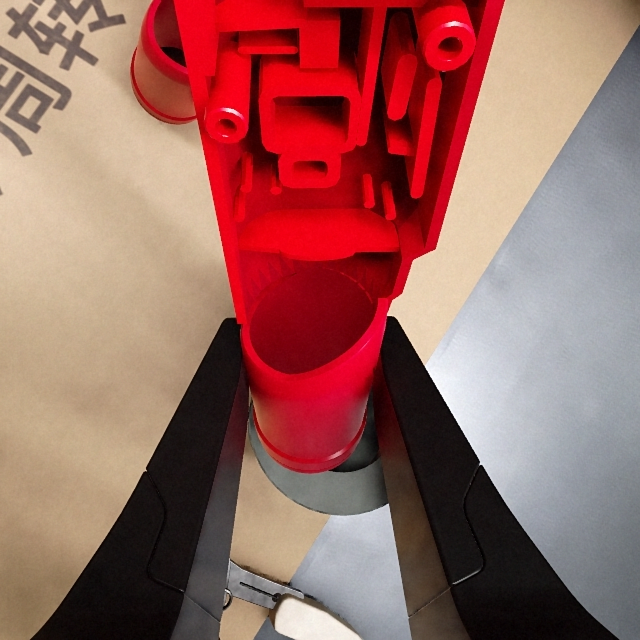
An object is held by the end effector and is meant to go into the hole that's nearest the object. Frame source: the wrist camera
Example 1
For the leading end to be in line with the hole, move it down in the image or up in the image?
up
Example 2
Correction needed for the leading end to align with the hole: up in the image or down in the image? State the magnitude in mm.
up, 3.2 mm
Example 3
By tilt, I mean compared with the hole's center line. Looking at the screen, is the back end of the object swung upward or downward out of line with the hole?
upward
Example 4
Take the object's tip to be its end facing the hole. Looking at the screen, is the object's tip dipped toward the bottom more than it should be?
Yes
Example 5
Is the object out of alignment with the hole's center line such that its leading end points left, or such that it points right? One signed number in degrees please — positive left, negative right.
0
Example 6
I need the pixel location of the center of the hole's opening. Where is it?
(341, 416)
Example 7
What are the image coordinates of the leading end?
(309, 422)
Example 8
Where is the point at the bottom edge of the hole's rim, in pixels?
(342, 472)
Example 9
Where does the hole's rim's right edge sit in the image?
(395, 416)
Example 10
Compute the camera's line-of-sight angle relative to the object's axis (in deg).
22 deg
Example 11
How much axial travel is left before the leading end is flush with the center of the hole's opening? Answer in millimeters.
Hard to tell from nearly end-on: probably 0 to 17 mm. A side view would settle it.
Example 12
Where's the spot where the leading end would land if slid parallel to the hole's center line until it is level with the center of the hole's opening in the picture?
(310, 428)
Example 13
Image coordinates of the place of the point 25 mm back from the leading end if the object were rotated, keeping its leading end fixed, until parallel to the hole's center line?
(309, 408)
